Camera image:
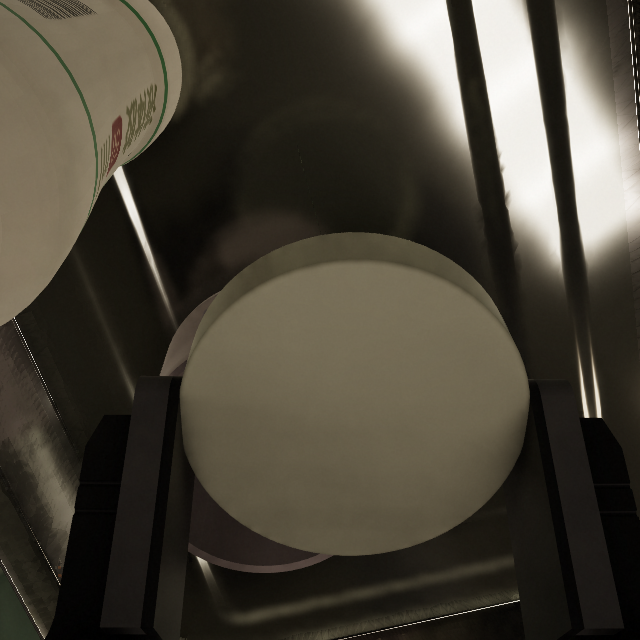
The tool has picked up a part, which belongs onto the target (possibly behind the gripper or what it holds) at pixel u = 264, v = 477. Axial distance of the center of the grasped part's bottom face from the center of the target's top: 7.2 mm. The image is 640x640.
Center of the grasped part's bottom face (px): [350, 384]
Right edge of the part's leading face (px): [512, 382]
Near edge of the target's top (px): [258, 368]
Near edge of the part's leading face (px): [352, 231]
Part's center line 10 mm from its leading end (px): [353, 419]
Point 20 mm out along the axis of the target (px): [259, 553]
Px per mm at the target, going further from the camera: 4.5
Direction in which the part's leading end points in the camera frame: [-0.01, -0.45, 0.89]
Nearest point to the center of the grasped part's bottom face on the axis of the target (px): [262, 502]
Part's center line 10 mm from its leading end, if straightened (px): [355, 417]
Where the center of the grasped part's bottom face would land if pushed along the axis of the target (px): [348, 363]
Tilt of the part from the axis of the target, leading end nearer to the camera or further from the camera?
Nearer
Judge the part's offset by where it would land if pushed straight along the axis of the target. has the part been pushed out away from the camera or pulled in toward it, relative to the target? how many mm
pulled in toward the camera, 23 mm
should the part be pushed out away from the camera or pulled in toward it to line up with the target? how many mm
pushed out away from the camera, 23 mm
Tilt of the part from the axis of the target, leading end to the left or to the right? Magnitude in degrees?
Right, 1.2°
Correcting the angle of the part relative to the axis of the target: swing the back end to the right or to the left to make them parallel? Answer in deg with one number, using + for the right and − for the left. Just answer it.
1.2
